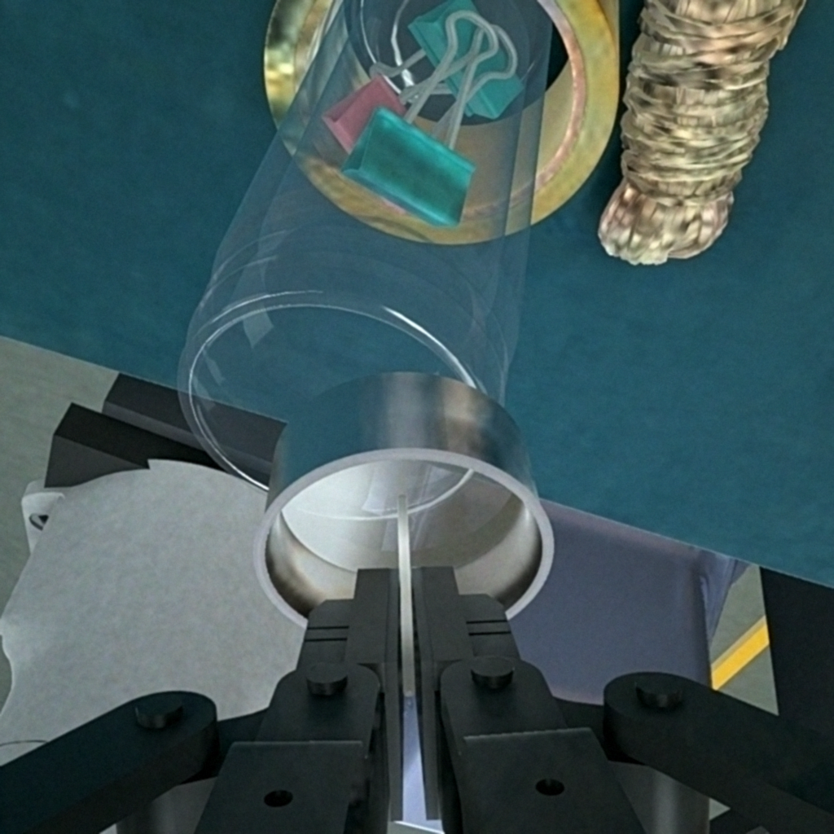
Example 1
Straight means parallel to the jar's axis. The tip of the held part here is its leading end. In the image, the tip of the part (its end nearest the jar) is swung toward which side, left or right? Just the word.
left
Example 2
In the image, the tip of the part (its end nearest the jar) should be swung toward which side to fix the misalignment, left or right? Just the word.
right
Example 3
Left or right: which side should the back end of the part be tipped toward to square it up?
Left
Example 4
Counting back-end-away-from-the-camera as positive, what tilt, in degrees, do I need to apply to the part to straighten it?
6.6 degrees
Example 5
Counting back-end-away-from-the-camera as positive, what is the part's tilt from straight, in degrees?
-6.6 degrees
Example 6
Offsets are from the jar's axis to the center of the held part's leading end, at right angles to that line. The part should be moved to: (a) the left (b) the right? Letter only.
a
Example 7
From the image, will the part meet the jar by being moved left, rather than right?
Yes
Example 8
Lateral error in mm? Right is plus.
14.7 mm
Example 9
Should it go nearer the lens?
Yes
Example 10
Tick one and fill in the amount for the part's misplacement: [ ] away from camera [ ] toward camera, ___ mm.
Away from camera, 0.6 mm
